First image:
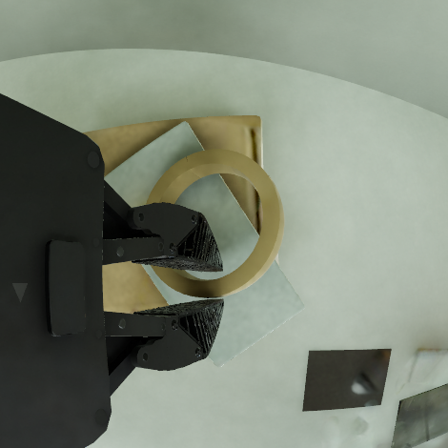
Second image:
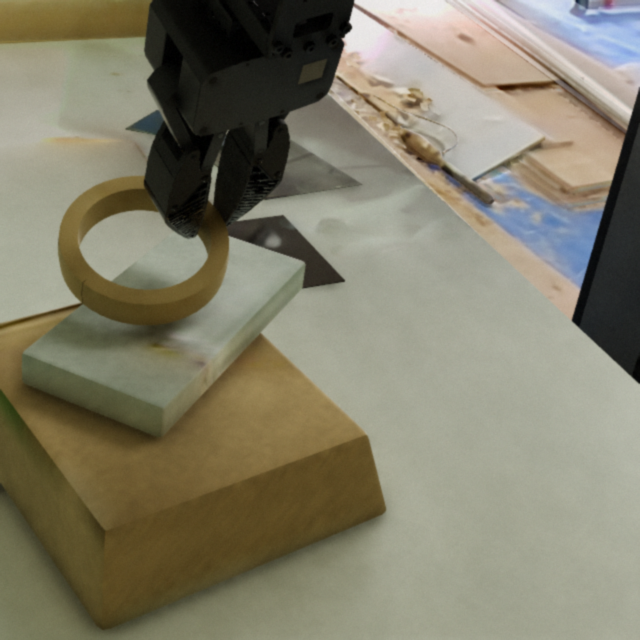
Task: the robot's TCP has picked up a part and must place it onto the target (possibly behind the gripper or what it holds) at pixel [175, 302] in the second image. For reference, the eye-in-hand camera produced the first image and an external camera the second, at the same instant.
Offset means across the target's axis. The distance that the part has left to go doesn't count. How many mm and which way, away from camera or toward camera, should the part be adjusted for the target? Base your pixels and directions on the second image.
8 mm toward the camera.

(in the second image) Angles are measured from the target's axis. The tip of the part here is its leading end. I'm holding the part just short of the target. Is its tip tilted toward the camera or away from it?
Away from the camera.

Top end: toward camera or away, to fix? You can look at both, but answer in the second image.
away

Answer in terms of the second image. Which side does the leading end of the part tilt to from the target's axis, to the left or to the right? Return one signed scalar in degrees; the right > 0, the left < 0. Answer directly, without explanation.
-1

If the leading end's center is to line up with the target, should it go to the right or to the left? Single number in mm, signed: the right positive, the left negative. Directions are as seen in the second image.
+20

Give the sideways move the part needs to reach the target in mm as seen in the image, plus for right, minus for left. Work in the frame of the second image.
+20 mm
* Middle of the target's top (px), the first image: [195, 245]
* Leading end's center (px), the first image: [215, 225]
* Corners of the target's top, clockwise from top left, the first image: [93, 184], [185, 119], [306, 307], [218, 369]
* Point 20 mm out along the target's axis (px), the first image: [192, 246]
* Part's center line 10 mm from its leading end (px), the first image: [210, 222]
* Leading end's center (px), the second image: [143, 259]
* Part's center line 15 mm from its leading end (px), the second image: [144, 242]
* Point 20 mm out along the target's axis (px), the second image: [177, 273]
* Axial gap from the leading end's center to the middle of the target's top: 23 mm
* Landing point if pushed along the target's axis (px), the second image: [142, 292]
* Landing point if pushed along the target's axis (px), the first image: [217, 226]
